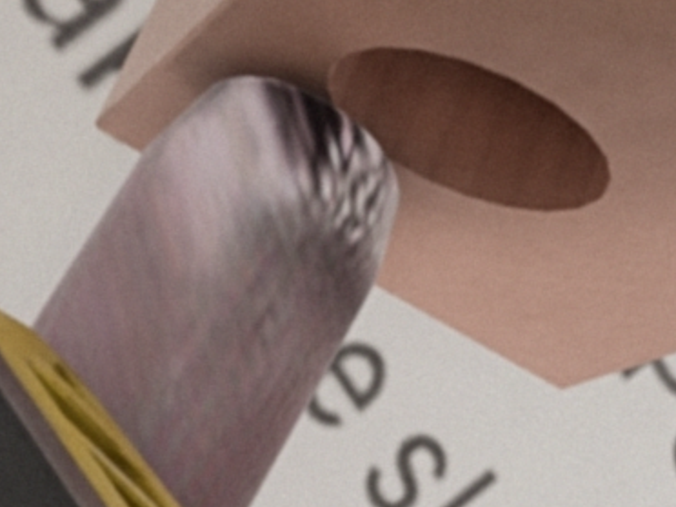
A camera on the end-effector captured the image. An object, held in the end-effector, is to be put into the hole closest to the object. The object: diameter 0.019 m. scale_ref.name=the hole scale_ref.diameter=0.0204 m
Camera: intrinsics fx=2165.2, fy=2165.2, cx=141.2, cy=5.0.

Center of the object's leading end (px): (310, 132)
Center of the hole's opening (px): (466, 132)
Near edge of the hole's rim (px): (497, 72)
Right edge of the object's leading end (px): (404, 183)
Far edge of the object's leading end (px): (293, 176)
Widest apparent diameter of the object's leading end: 210 px
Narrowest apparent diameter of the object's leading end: 97 px
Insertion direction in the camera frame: [0.41, -0.81, 0.42]
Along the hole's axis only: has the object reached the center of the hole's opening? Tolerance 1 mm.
Yes
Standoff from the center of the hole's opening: 0.1 mm
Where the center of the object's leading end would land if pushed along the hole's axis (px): (311, 131)
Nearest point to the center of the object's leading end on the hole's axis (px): (465, 133)
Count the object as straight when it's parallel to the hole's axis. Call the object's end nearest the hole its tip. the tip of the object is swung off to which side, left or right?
right
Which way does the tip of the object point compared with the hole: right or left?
Right
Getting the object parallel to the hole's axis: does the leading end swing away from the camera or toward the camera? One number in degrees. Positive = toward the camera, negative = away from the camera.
5
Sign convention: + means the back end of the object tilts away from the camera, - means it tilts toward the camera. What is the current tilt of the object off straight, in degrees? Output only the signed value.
-5
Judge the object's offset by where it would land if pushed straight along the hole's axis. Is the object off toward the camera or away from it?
away
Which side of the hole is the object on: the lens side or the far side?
the far side
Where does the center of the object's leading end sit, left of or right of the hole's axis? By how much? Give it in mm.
Left, 10.1 mm
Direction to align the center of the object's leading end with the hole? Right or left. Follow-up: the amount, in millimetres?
Right, 10.1 mm
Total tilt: 7 deg
